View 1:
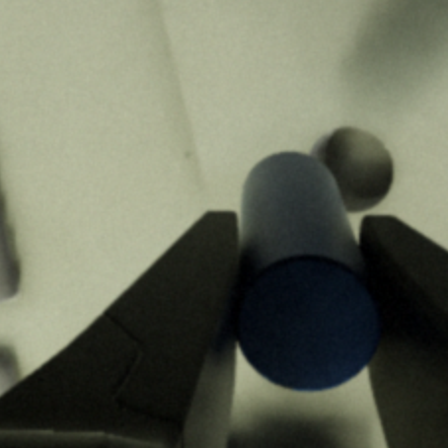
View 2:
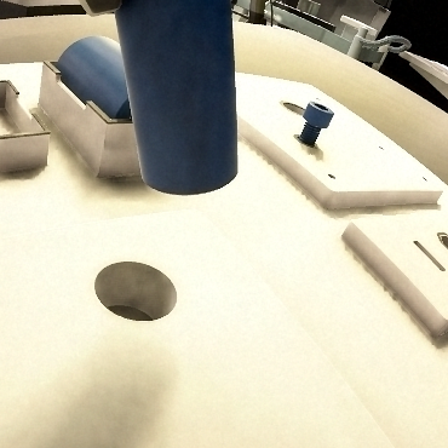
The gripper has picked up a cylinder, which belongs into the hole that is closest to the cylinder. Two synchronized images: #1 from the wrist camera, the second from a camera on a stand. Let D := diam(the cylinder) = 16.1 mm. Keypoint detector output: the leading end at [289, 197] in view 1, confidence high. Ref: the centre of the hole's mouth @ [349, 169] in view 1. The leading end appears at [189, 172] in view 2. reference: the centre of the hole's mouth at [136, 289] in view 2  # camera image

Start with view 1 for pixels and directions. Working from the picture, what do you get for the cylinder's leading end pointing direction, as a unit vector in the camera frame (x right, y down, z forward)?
[0.08, -0.19, 0.98]

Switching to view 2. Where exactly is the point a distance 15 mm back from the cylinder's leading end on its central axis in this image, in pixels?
[181, 88]

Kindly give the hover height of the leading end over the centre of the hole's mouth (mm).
27.0

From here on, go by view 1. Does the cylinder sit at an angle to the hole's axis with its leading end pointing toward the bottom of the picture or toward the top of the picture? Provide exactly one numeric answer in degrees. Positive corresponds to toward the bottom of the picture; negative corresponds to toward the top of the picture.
-5

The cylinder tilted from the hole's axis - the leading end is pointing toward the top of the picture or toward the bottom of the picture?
Up

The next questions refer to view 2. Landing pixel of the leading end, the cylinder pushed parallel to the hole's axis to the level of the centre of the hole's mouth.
[154, 286]

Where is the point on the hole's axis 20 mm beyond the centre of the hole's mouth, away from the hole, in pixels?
[159, 207]

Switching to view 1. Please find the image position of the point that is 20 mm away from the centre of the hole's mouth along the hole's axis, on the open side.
[323, 187]

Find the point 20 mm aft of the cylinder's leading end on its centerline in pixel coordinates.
[295, 237]

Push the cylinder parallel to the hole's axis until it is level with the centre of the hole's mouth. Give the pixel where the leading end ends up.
[329, 171]

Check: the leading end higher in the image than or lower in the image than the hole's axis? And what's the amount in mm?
0.7 mm lower

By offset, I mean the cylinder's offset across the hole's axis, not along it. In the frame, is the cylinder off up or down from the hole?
down
